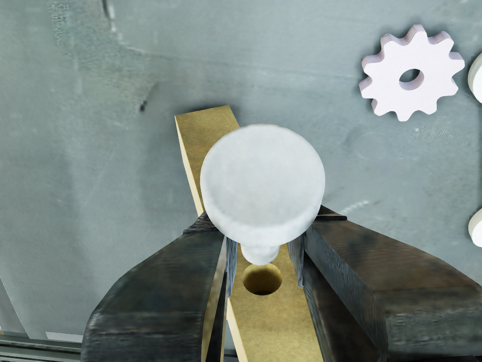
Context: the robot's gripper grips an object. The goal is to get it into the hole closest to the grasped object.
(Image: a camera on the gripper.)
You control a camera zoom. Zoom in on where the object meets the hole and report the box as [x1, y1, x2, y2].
[120, 72, 410, 362]
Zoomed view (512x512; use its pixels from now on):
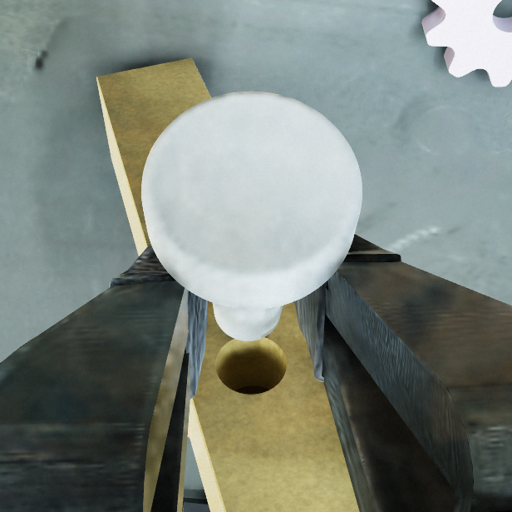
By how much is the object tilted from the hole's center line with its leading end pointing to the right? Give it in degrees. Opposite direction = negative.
-1
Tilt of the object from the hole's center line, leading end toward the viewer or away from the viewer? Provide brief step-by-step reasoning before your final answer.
If it were straight, the object would be seen about 40° from end-on
It's seen about 19° from end-on
Its back end leans 40 - 19 = 21° toward the viewer, so its leading end points away from the viewer
Final answer: away
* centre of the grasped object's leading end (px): (247, 309)
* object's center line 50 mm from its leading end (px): (250, 196)
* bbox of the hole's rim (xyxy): [215, 335, 286, 394]
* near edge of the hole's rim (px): (252, 394)
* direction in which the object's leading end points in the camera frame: [0.03, 0.47, 0.88]
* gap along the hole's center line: 19.3 mm
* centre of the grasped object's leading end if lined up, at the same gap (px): (248, 307)
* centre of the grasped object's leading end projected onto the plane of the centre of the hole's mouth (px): (249, 365)
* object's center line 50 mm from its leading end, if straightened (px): (238, 110)
